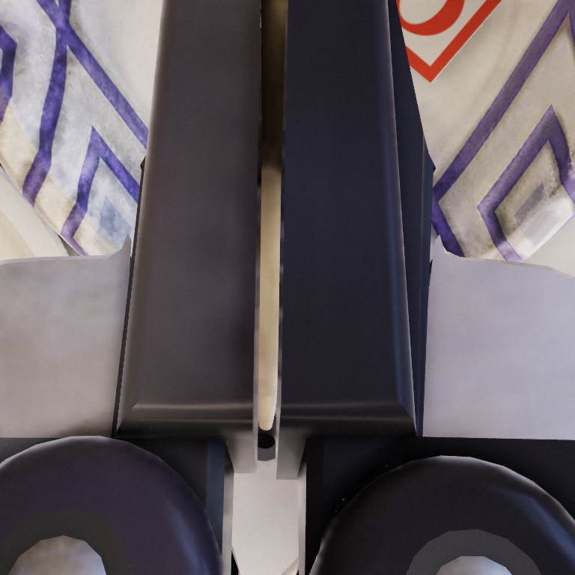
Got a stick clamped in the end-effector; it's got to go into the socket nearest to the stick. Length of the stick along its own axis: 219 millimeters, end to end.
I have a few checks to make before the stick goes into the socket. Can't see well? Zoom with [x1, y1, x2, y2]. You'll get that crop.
[220, 370, 320, 470]
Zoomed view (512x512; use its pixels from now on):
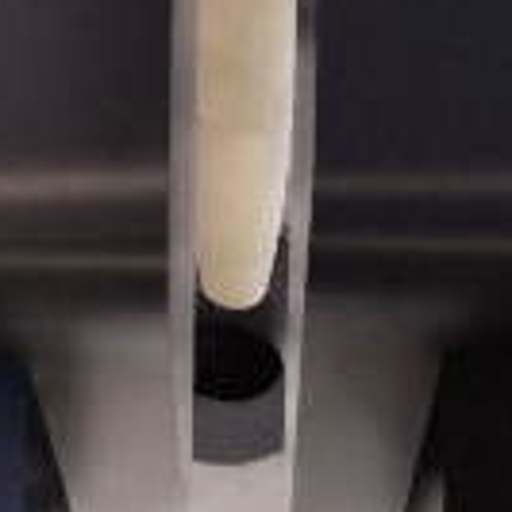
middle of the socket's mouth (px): [226, 341]
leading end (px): [234, 283]
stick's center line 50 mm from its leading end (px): [240, 99]
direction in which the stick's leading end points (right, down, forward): [-0.04, 0.37, 0.93]
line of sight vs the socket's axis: 10°
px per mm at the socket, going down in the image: 16.1
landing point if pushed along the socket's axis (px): [233, 302]
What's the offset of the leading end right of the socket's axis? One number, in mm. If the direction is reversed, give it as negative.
+0.4
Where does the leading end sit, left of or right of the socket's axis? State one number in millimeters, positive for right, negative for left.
+0.4
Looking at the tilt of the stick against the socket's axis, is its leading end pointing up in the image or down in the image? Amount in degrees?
up, 1°
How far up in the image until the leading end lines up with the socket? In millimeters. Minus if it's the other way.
-2.4
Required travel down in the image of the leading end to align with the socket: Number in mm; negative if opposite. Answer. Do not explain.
+2.4
